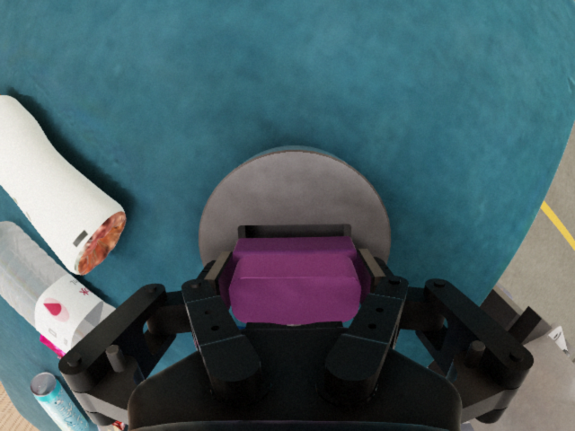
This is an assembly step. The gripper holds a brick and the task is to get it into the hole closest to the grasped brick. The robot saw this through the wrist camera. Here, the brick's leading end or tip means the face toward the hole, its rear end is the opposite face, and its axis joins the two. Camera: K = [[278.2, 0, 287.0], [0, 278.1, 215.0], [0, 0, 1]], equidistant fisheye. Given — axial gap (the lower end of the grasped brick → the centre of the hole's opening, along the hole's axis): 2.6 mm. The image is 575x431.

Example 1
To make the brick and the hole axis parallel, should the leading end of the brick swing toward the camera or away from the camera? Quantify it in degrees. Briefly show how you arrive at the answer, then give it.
Leading end at (294, 261)
30 mm back along its center line: (295, 292)
If it were straight, that would be at (294, 289)
The difference has a component of 2.6 px away from the camera
At about 1.66 px/mm, that's 2.6 / 1.66 = 1.6 mm
Its rear end leans asin(1.6 / 30) = 3° that way, so its leading end points toward the camera
Final answer: Away, 3 degrees
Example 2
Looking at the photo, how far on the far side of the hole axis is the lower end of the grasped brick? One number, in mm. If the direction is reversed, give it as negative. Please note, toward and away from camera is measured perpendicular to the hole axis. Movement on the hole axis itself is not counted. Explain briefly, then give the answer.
Leading end at (294, 261), hole at (294, 251)
Gap along the axis ≈ 2.6 mm
Pushed straight in, it lands at (294, 259)
Its miss has a component of 8.9 px away from the camera
Scale that way ≈ 1.5 px/mm
Offset = 8.9 / 1.5 = 5.9 mm
Final answer: +5.9
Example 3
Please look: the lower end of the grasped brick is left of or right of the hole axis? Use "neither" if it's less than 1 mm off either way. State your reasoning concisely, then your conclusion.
Leading end at (294, 261), hole at (294, 251)
Gap along the axis ≈ 2.6 mm
Pushed straight in, it lands at (294, 259)
Its miss has a component of 0.2 px left
Scale that way ≈ 1.68 px/mm
Offset = 0.2 / 1.68 = 0.1 mm
Final answer: neither
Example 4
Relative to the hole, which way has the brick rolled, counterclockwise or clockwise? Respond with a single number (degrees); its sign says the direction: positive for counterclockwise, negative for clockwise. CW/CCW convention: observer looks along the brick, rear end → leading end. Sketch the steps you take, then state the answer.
Across its leading end, its midline runs from (240, 262) to (349, 260)
Matched to the hole, that would run from (240, 262) to (349, 260)
So it's rolled about 0°
Final answer: 0
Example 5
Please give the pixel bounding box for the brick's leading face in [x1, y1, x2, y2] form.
[237, 235, 351, 284]
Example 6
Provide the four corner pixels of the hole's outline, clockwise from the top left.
(237, 225), (351, 223), (348, 273), (242, 275)
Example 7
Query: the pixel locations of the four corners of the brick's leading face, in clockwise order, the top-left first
(237, 237), (351, 235), (347, 282), (242, 284)
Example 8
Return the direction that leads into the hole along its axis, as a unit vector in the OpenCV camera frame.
[0.02, -0.31, 0.95]
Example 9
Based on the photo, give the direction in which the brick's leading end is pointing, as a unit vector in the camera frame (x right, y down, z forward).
[0.02, -0.36, 0.93]
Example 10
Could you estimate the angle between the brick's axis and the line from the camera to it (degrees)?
31 degrees
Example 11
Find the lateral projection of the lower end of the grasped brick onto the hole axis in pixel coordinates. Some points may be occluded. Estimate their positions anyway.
(294, 252)
